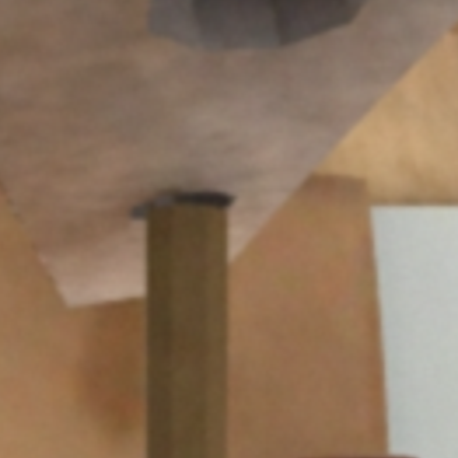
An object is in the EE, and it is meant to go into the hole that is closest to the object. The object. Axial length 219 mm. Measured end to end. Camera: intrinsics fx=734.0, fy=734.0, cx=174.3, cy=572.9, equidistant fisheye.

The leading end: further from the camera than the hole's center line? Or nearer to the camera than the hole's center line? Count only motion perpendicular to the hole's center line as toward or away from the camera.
nearer
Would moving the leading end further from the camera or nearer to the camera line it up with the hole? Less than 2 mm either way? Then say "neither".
further
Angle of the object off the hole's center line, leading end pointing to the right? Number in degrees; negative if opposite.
8.6
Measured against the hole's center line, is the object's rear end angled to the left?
yes
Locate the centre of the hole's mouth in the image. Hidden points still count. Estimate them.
(182, 206)
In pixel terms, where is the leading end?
(186, 212)
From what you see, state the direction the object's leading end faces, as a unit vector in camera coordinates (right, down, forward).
[0.00, -0.96, -0.28]
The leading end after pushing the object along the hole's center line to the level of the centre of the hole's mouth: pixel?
(182, 191)
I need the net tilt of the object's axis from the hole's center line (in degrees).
8.7
